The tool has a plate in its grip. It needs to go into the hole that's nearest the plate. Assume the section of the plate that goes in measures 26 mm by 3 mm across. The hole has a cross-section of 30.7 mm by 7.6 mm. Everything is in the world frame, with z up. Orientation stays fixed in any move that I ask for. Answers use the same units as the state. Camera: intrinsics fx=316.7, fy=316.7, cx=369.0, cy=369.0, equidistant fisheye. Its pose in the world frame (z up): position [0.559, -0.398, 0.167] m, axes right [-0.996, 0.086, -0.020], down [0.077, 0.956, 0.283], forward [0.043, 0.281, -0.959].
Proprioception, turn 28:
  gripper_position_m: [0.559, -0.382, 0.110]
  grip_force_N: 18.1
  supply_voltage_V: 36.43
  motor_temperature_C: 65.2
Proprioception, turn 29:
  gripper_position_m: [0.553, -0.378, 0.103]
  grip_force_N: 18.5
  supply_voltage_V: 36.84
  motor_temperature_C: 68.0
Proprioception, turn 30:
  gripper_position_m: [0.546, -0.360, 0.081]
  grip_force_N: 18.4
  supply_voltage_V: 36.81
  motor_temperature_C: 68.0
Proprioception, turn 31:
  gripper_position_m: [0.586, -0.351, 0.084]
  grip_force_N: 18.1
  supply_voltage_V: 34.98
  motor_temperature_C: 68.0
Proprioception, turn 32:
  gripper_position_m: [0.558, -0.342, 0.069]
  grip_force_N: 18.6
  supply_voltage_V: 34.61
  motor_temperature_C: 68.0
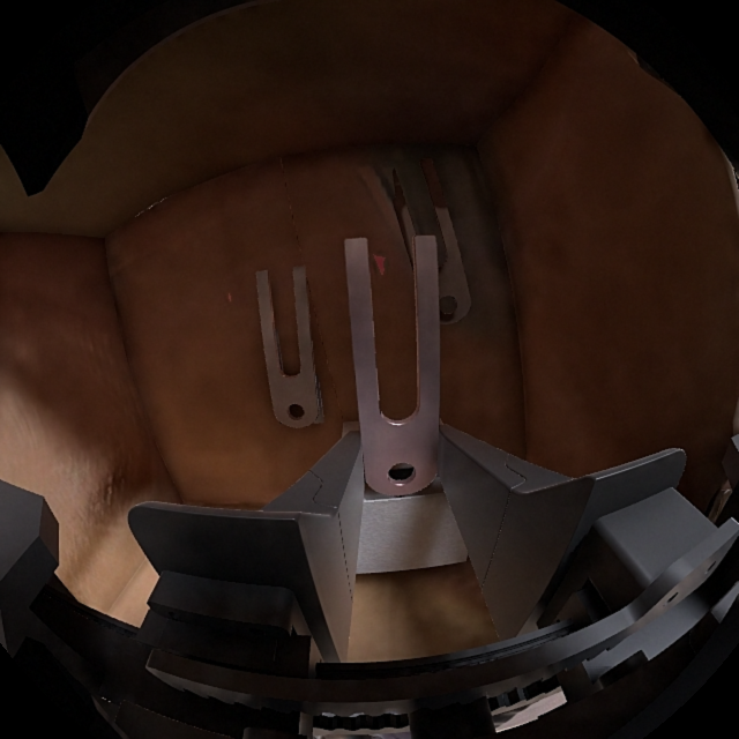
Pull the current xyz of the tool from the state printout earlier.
[0.558, -0.342, 0.069]
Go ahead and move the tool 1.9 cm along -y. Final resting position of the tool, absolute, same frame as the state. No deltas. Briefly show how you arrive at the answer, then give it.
Now at [0.558, -0.342, 0.069]
Move by [0.000, -0.019, 0.000]
x: 0.558 + 0.000 = 0.558
y: -0.342 - 0.019 = -0.361
z: 0.069 + 0.000 = 0.069
So: [0.558, -0.361, 0.069]
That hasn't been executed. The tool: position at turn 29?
[0.553, -0.378, 0.103]
